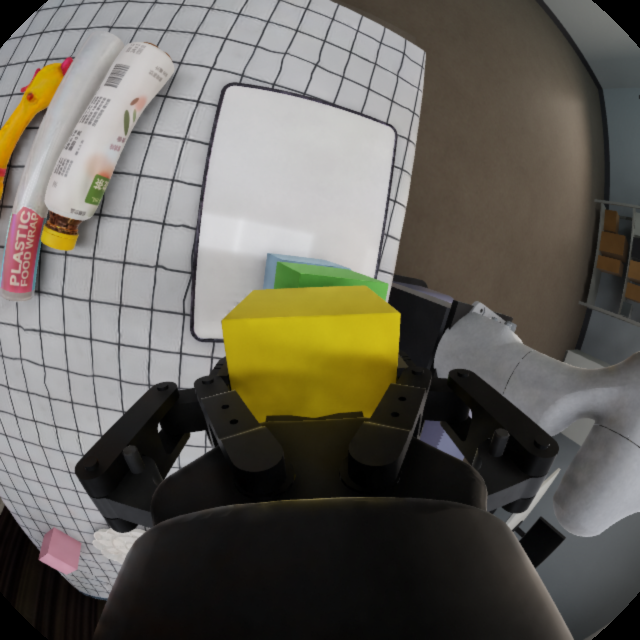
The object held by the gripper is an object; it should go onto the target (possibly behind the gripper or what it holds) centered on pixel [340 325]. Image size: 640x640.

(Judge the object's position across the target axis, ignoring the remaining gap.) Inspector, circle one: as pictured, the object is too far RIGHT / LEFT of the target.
Left

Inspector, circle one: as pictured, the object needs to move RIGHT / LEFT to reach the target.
Right

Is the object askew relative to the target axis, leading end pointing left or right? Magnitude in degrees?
Right, 19 degrees

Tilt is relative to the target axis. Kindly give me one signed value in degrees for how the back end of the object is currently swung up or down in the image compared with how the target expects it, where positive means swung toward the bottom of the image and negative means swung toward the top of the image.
-3°

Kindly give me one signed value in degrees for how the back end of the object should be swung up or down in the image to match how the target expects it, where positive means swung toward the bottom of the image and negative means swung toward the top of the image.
+3°

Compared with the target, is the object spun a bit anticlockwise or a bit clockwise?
anticlockwise
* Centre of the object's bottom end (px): (311, 341)
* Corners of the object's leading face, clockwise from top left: (252, 289), (366, 285), (364, 386), (263, 390)
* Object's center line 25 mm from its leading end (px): (312, 356)
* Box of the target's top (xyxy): [287, 273, 389, 370]
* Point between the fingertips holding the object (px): (312, 361)
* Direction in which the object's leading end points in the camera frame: [-0.04, -0.27, 0.96]
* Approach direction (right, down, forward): [-0.36, -0.30, 0.88]
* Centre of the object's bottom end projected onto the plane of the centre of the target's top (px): (303, 332)
